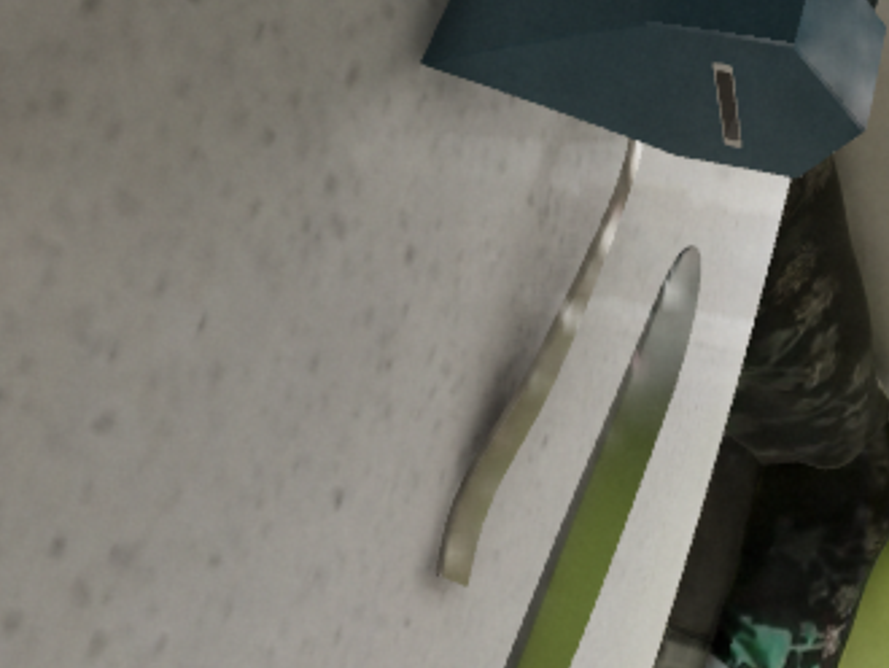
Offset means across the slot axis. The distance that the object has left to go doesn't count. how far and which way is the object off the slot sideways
3 mm right
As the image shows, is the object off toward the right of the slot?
Yes
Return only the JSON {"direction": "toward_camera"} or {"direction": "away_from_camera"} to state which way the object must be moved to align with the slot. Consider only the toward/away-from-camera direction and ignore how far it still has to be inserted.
{"direction": "toward_camera"}
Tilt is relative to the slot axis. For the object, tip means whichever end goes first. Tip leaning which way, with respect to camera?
Away from the camera.
